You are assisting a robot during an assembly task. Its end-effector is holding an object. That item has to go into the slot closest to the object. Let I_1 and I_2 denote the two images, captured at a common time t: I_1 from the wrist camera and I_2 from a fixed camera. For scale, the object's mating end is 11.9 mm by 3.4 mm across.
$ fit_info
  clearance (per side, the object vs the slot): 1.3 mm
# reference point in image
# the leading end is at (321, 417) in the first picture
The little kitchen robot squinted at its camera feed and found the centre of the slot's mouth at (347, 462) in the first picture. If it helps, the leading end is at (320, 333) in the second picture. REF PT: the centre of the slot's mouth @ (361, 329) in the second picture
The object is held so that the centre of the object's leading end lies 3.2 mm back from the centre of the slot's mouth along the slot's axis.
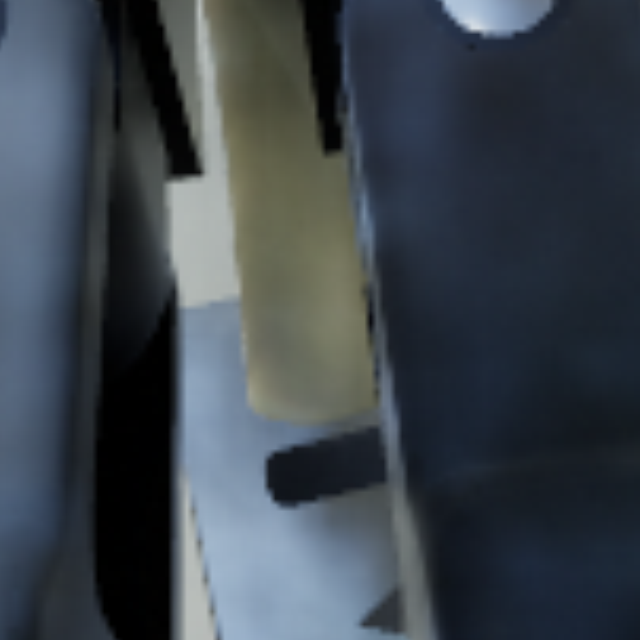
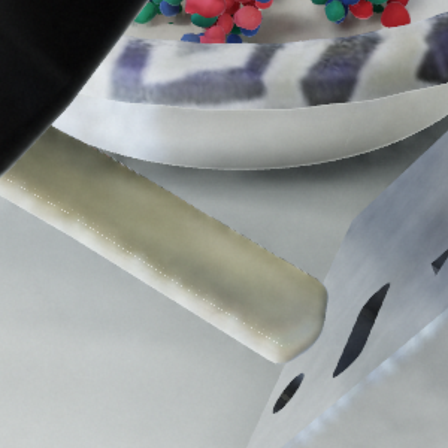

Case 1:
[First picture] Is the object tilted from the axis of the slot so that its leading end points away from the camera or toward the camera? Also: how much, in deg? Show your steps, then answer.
If it were straight, the object would be seen about 35° from end-on
It's seen about 44° from end-on
Its back end leans 44 - 35 = 9° away from the camera, so its leading end points toward the camera
So: Toward, 9°

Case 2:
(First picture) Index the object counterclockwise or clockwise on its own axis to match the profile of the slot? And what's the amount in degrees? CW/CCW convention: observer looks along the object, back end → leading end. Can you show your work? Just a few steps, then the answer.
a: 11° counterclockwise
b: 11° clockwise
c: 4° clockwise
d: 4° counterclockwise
Across its leading end, its midline runs from (263, 422) to (379, 412)
Matched to the slot, that would run from (264, 430) to (377, 404)
So it's rolled about 11° clockwise
So: a

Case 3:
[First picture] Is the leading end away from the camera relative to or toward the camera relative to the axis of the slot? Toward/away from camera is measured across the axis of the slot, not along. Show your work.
The first picture: leading end at (321, 417), slot at (347, 462)
The second picture: leading end at (320, 333), slot at (361, 329)
Let g be the gap along the axis, d the offset away from the first picture's camera, and s the offset to the right in the first picture
s ≈ -2.0 mm
In the first picture it looks 4.0 mm out along the axis: 0.54 g + 0.84 d + 0.01 s = 4.0
In the second picture it looks 3.4 mm out along the axis: 0.97 g + 0.18 d + 0.14 s = 3.4
Solving: g = 3.3 mm, d = 2.7 mm
So: Away

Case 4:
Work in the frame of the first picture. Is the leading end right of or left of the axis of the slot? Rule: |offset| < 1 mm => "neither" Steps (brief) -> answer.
Leading end at (321, 417), slot at (347, 462)
Gap along the axis ≈ 3.2 mm
Pushed straight in, it lands at (323, 438)
Its miss has a component of 22.7 px left
Scale that way ≈ 11.39 px/mm
Offset = 22.7 / 11.39 = 2.0 mm
So: Left
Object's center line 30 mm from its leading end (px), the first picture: (296, 144)
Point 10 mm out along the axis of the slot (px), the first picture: (343, 396)
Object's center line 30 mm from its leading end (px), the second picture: (89, 194)
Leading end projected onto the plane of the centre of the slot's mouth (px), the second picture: (342, 351)

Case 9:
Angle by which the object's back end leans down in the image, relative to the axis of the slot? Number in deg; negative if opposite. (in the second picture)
+6
